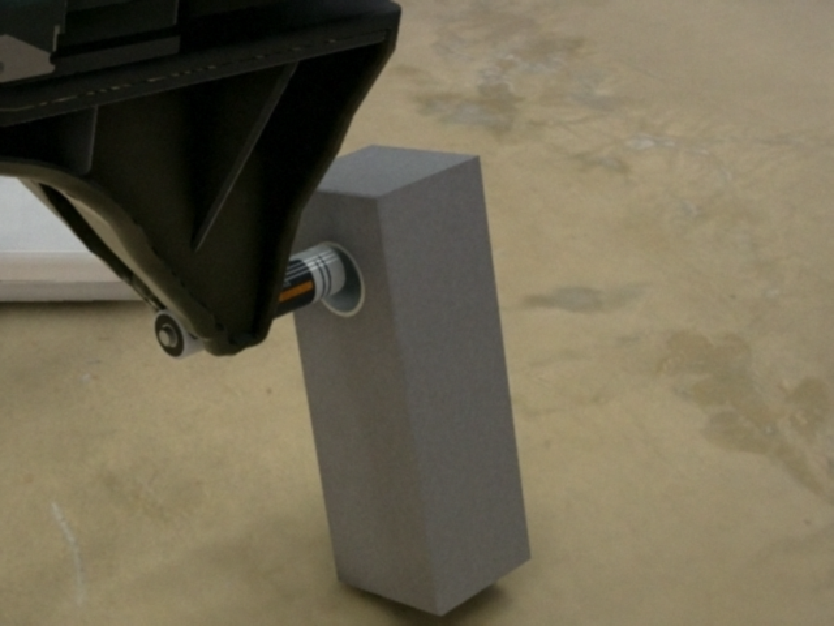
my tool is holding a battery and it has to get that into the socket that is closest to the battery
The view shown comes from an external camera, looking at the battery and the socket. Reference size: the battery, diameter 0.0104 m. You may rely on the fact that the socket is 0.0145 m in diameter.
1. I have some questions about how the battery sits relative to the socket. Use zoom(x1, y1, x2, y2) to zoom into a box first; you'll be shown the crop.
zoom(250, 210, 410, 370)
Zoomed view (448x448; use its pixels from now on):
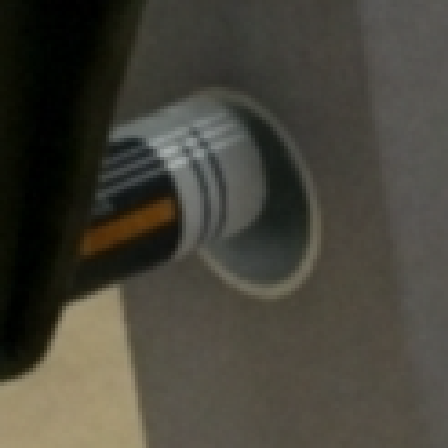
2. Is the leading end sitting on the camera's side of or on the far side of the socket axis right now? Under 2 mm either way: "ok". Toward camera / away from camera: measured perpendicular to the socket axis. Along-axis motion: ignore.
ok
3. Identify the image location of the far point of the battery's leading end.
[181, 179]
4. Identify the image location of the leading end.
[221, 162]
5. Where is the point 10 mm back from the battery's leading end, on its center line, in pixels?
[121, 204]
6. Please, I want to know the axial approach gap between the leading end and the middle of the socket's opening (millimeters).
1.4 mm
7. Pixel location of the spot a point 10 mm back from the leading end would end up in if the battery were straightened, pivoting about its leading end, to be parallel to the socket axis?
[122, 204]
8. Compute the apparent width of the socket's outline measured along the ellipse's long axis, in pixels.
196 px
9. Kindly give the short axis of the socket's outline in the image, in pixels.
122 px
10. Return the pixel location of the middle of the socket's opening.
[241, 193]
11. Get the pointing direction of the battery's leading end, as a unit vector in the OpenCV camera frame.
[0.69, -0.32, 0.64]
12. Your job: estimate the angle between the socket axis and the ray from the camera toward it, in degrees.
51°
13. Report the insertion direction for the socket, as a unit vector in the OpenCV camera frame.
[0.69, -0.32, 0.65]
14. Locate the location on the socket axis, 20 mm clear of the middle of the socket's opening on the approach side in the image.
[41, 280]
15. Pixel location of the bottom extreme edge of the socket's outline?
[280, 283]
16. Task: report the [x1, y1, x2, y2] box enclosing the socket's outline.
[174, 99, 310, 285]
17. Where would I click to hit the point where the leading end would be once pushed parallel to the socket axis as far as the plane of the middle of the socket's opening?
[234, 156]
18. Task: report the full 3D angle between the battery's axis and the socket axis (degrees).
0°
